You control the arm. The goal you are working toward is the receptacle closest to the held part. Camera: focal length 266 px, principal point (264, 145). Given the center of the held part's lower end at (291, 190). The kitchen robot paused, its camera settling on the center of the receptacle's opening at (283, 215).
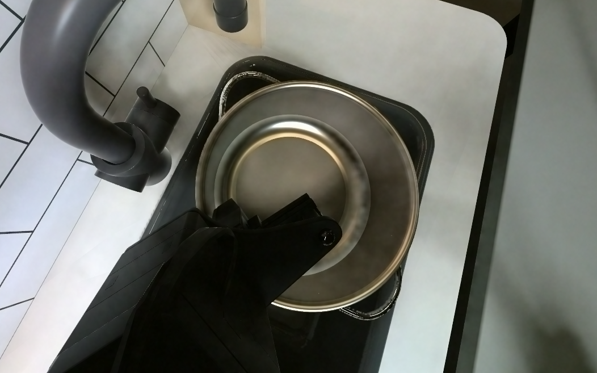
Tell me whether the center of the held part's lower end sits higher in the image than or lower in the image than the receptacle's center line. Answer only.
Higher
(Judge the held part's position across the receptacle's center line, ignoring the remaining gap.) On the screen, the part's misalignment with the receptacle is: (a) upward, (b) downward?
(a) upward
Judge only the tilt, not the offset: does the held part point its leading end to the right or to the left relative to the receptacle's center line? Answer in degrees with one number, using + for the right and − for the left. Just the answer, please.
-7
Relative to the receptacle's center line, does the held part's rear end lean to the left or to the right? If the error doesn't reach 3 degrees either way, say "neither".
Right
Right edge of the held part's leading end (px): (355, 191)
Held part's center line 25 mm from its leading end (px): (300, 188)
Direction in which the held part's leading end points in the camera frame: [-0.11, 0.22, 0.97]
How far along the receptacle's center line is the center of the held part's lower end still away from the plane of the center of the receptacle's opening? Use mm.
Unclear when looking along the axis: about 3 to 24 mm. A look from the side would help.
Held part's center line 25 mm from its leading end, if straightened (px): (295, 186)
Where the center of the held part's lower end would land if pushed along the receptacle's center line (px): (290, 191)
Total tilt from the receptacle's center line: 8 degrees
